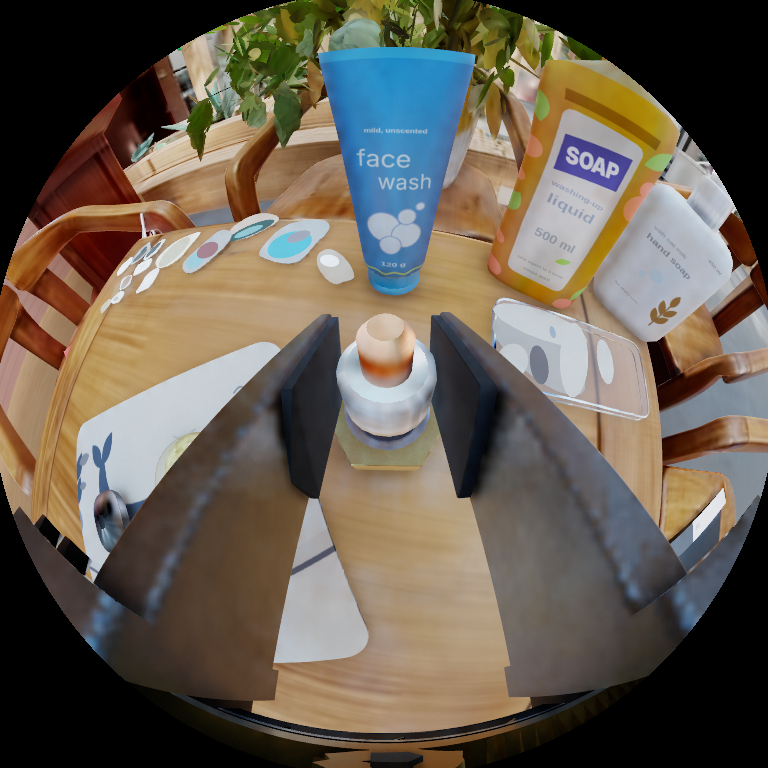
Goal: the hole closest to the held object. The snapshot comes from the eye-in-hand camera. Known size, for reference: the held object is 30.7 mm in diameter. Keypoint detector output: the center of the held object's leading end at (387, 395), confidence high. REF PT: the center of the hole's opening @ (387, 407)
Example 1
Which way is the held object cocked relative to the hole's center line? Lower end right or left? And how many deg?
0.1° right
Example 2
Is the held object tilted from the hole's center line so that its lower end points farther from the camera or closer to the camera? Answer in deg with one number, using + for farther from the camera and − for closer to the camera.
-8.7
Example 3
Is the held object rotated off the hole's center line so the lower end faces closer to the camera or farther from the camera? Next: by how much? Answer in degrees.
8.7° closer
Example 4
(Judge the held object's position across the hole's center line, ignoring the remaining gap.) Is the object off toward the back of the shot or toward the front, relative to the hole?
Toward the front
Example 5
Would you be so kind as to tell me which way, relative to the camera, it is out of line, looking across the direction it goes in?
Toward the camera
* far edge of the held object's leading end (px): (386, 360)
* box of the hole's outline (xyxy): [352, 375, 421, 441]
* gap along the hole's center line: 31 mm
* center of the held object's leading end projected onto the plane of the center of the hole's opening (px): (388, 417)
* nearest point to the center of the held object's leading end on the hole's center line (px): (386, 382)
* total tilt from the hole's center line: 8.7°
